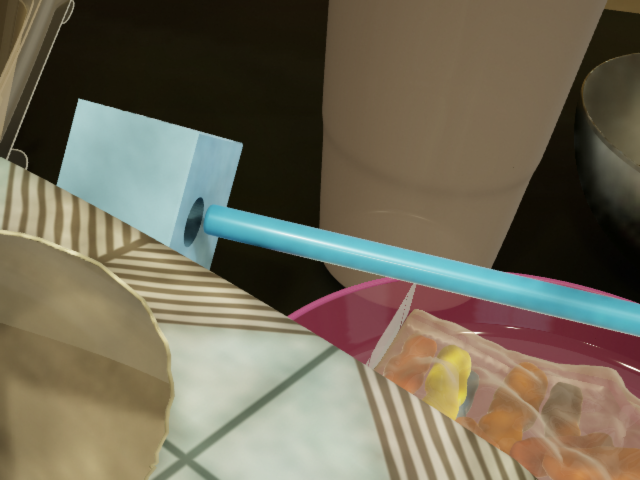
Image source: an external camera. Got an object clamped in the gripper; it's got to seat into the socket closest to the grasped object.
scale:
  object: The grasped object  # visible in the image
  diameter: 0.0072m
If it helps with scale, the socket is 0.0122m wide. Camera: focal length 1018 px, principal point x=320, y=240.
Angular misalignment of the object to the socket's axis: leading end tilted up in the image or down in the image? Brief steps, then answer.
Leading end at x=206, y=218
50 mm back along its center line: x=416, y=267
If it were straight, that would be at x=413, y=278
The difference has a component of 11.4 px up in the image
At about 4.42 px/mm, that's 11.4 / 4.42 = 2.6 mm
Its tail end leans asin(2.6 / 50) = 3° that way, so its leading end points down in the image
Answer: Down
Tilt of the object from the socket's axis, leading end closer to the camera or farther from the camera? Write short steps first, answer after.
If it were straight, the object would be seen about 75° from end-on
It's seen about 79° from end-on
Its tail end leans 79 - 75 = 4° farther from the camera, so its leading end points closer to the camera
Answer: Closer
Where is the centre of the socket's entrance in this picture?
x=193, y=222
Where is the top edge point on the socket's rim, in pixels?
x=201, y=197
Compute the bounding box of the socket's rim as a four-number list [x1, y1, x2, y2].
[183, 197, 203, 247]
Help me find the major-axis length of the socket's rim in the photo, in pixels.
52 px
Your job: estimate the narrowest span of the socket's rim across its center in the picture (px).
14 px
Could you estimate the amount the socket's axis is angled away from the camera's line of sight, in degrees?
74°
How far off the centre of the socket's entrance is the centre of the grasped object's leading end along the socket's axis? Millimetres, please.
2.9 mm
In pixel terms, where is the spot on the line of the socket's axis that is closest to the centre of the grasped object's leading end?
x=205, y=225
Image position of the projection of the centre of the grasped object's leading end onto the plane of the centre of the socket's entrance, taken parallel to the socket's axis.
x=194, y=214
